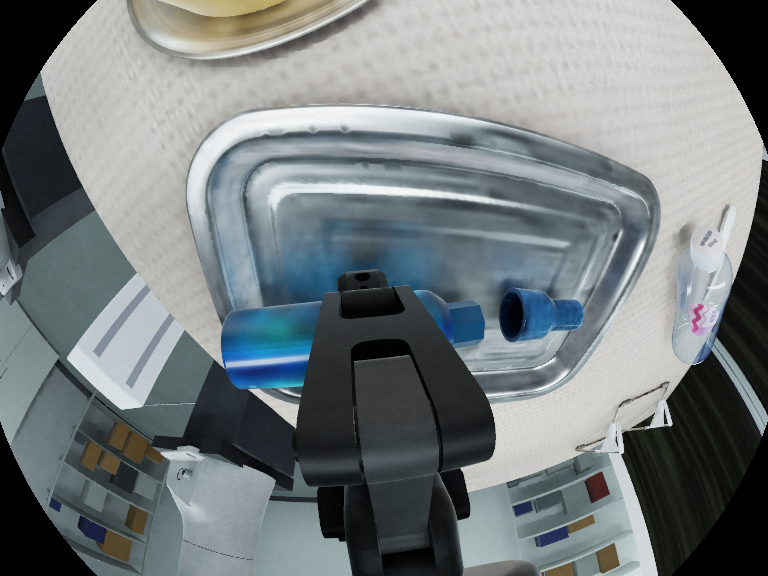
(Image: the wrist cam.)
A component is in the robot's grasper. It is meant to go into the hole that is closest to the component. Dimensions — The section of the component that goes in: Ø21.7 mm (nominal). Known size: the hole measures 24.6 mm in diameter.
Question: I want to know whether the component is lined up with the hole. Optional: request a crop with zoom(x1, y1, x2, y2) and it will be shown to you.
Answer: zoom(440, 250, 560, 370)
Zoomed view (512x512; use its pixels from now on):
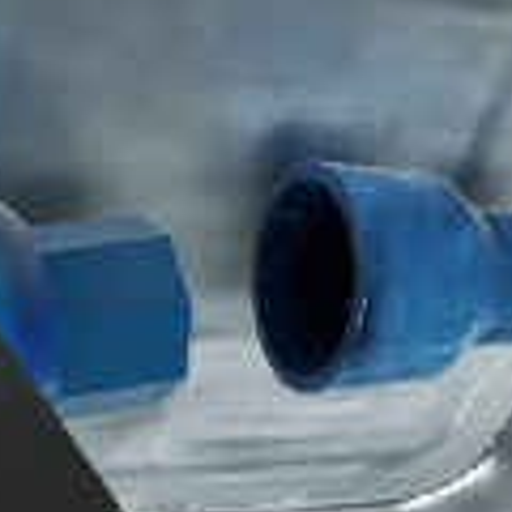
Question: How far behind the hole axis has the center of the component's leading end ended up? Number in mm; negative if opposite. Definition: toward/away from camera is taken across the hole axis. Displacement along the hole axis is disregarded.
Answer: 4.3
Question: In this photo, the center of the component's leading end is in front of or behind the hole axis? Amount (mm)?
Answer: Behind, 4.3 mm
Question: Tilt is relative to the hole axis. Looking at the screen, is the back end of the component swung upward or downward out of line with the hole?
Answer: downward
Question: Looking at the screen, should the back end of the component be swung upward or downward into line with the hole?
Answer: upward
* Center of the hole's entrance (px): (302, 278)
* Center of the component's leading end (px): (149, 308)
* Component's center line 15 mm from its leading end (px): (36, 326)
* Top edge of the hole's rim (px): (302, 177)
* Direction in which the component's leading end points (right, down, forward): [0.99, -0.11, 0.13]
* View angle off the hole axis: 60 deg
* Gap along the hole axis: 19.2 mm
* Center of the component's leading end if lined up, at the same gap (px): (164, 277)
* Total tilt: 9 deg
